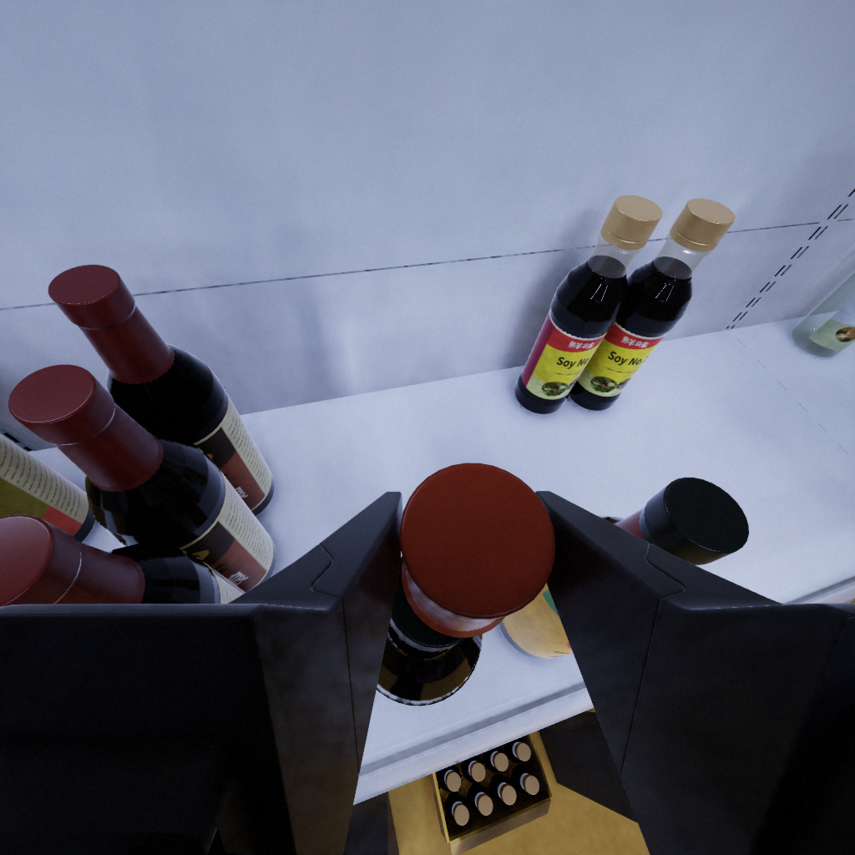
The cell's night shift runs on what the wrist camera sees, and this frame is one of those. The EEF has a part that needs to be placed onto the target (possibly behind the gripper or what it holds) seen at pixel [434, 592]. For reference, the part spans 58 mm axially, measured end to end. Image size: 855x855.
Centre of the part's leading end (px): (459, 572)
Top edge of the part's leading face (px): (457, 515)
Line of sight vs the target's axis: 13°
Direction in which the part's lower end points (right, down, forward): [0.00, 0.47, 0.88]

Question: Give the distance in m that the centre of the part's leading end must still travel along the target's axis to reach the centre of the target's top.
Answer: Can't tell exactly when looking along the axis: probably 0.0040 to 0.0200 m. A look from the side would settle it.
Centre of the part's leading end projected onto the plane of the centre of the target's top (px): (456, 577)

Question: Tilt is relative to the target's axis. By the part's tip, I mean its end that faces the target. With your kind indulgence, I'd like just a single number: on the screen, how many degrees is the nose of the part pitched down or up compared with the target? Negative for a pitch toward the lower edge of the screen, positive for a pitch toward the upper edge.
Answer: +5°

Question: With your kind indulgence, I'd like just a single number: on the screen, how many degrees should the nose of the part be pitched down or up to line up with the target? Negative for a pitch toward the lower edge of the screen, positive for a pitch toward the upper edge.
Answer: -5°

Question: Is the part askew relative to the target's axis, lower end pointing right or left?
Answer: Right

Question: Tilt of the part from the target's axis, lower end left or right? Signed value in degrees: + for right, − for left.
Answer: 5

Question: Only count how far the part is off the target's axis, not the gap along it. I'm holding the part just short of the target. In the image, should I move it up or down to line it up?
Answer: down

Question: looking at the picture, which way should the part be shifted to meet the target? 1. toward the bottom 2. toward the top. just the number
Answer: 1

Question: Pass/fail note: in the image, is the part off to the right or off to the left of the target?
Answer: Off to the right

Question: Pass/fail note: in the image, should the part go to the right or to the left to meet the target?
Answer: To the left
